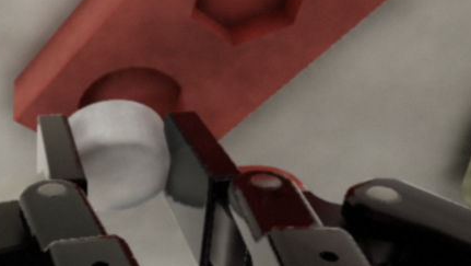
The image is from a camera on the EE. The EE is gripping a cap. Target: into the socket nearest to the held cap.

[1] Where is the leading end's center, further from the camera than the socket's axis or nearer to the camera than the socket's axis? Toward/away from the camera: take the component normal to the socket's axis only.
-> Nearer
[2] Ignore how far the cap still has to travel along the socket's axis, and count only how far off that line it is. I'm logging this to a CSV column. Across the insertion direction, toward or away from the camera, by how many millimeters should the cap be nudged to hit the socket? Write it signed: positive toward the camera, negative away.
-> -4.4
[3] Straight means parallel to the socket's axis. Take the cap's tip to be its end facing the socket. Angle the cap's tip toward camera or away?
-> away
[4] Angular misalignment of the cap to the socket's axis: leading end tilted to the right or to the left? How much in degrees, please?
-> 1° left
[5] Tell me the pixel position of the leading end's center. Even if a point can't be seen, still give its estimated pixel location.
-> (110, 140)
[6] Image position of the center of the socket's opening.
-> (130, 110)
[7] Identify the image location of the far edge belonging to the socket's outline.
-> (136, 149)
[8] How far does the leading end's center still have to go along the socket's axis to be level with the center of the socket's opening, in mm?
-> 15.3 mm
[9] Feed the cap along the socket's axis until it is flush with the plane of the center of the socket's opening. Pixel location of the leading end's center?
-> (105, 102)
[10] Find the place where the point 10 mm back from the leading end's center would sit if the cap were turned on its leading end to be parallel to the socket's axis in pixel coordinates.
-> (114, 167)
